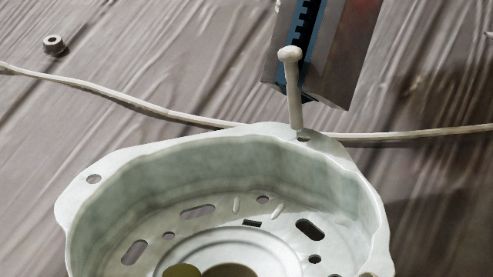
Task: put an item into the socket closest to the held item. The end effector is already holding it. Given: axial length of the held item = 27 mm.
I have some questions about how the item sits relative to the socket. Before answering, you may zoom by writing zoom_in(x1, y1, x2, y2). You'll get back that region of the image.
zoom_in(250, 30, 370, 150)
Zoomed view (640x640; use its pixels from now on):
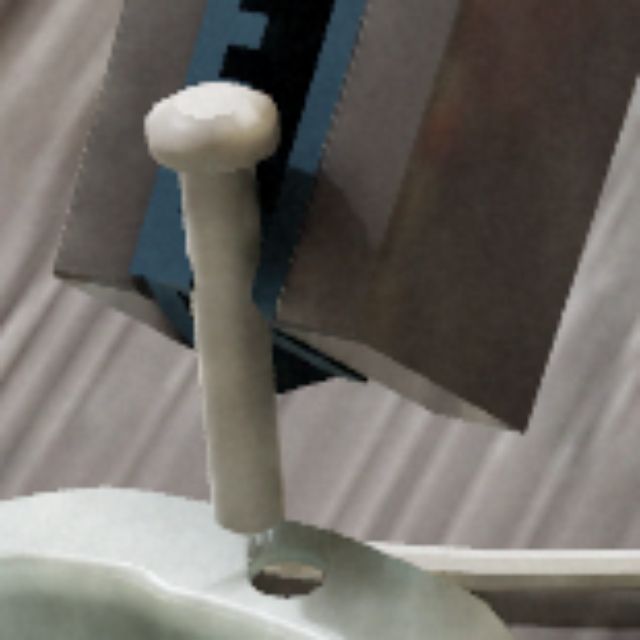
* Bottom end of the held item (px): (250, 522)
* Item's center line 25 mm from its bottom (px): (214, 139)
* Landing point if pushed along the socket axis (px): (252, 545)
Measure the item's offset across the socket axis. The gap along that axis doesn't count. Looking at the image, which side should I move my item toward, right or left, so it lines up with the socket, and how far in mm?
Right, 2.0 mm
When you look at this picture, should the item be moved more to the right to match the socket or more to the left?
right
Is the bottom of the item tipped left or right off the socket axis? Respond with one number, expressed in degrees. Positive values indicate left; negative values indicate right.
-1
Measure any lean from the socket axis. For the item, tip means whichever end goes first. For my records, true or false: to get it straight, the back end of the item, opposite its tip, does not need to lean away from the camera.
True
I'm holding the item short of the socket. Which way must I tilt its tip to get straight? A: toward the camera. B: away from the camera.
B
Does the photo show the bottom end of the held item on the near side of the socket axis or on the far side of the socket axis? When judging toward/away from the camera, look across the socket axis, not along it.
Far side
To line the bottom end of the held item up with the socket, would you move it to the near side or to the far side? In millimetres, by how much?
Near side, 2.7 mm
